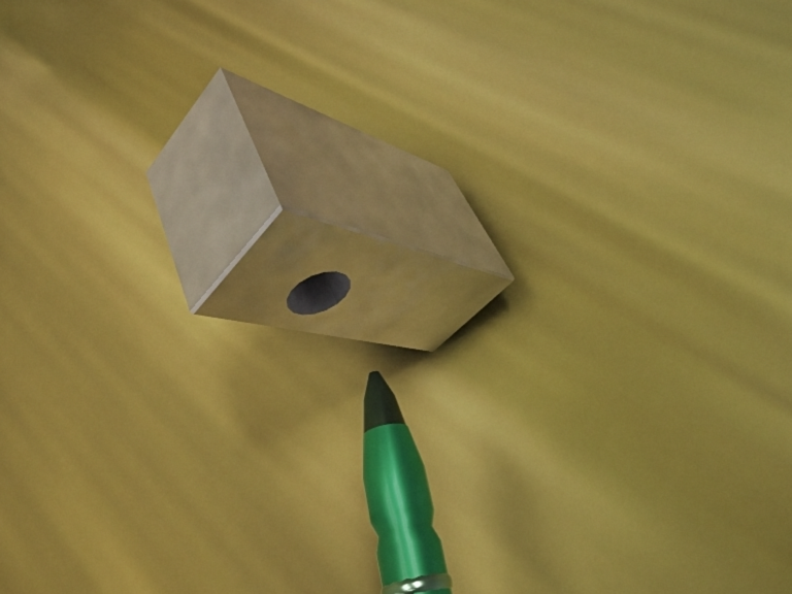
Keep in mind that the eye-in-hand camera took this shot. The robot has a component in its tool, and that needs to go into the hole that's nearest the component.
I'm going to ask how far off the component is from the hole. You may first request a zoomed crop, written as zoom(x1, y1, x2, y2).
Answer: zoom(140, 104, 630, 594)
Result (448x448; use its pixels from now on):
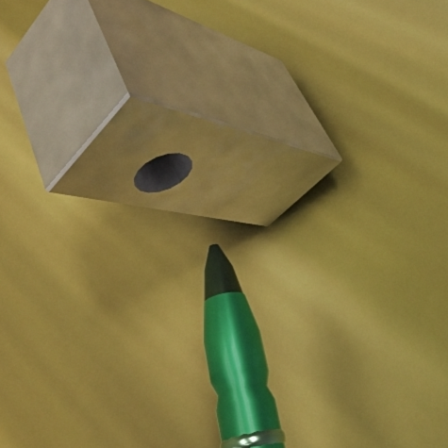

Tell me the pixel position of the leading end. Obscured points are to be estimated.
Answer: [213, 246]

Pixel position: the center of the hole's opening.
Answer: [163, 173]

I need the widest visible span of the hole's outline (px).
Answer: 63

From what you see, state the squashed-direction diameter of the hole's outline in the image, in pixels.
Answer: 34

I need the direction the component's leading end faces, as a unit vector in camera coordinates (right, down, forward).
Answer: [-0.20, -0.87, 0.45]

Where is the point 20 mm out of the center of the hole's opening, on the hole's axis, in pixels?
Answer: [207, 273]

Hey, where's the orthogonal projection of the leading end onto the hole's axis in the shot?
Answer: [196, 248]

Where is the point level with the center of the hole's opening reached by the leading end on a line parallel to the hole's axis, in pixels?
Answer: [180, 172]

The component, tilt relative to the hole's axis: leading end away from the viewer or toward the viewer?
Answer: toward

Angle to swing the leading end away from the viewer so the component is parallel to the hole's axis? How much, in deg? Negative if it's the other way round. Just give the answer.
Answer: 4

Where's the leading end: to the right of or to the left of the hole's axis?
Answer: right

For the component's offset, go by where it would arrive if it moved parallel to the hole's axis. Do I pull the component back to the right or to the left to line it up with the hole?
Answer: left

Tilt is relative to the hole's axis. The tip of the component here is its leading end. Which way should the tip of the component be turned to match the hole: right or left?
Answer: Left

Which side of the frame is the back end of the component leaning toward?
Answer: Left

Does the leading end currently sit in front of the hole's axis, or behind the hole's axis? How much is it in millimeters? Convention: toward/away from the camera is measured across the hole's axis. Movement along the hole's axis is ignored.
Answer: 1.9 mm behind
